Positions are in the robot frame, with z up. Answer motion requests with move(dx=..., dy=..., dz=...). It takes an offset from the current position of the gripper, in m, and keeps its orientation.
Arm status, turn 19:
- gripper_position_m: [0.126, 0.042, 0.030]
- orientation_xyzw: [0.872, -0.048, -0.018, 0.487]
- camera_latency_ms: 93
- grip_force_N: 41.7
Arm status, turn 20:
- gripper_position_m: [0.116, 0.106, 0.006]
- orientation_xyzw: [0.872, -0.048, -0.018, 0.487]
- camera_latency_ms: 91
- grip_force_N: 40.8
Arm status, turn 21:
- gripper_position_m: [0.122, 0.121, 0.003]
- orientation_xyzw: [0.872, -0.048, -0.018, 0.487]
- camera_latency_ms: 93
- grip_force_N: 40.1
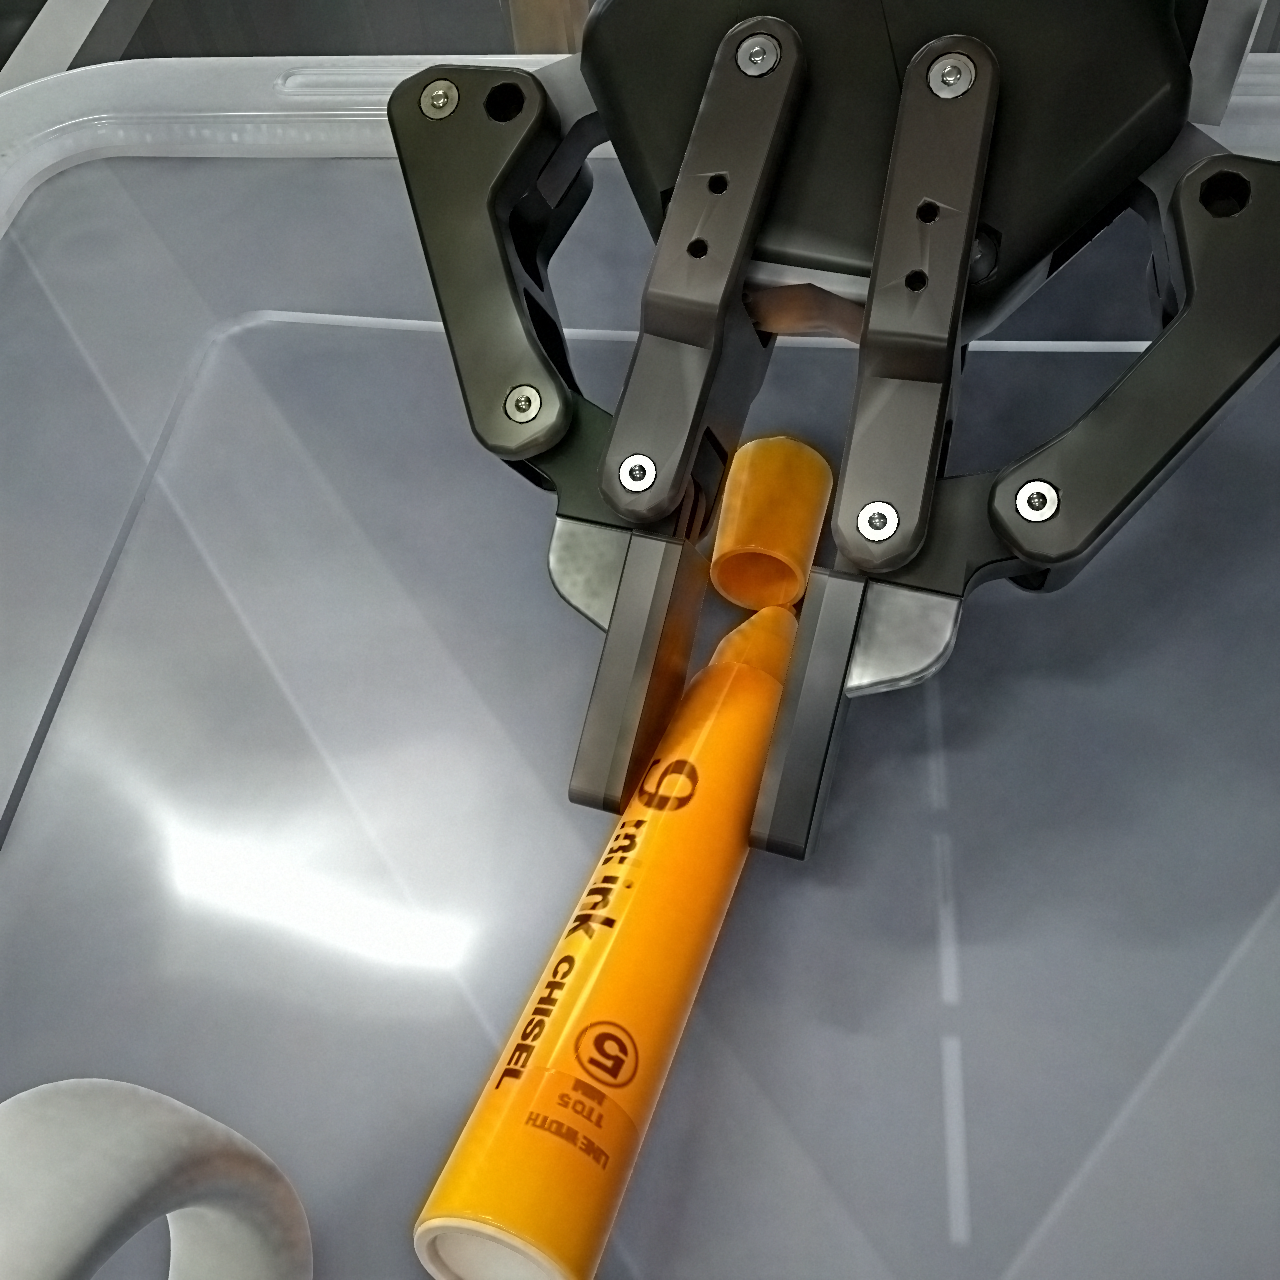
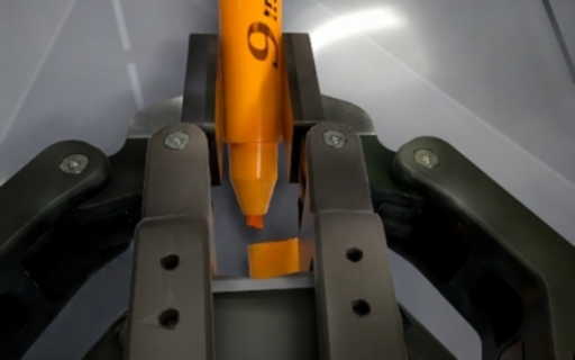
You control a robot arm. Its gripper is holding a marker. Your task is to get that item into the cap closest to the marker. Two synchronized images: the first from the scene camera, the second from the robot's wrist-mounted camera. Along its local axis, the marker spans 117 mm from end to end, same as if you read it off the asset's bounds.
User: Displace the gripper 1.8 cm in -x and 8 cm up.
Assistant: move(dx=-0.018, dy=0.000, dz=0.080)

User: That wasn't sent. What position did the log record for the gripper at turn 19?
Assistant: [0.126, 0.042, 0.030]
